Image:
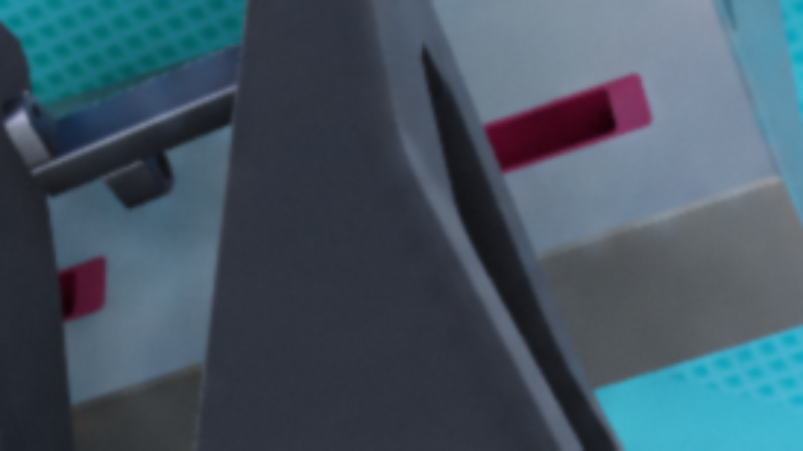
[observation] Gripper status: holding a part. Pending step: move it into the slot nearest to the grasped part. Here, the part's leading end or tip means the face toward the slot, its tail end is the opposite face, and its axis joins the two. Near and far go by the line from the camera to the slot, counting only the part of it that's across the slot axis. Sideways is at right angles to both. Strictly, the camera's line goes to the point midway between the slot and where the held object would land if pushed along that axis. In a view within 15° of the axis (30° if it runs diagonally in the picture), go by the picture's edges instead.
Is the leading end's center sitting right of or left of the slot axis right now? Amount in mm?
12.7 mm left

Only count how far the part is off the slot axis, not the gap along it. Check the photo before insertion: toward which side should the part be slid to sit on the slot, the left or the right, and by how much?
The right, 12.7 mm

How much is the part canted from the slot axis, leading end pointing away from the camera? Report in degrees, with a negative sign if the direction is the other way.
0

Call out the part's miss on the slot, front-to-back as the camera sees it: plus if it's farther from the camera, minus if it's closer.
-8.7 mm

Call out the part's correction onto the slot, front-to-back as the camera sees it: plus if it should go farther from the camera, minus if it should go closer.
+8.7 mm

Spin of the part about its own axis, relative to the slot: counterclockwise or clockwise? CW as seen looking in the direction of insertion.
counterclockwise

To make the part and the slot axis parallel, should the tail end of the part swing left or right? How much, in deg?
1° right
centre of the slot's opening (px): [456, 161]
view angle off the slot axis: 43°
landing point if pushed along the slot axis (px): [368, 318]
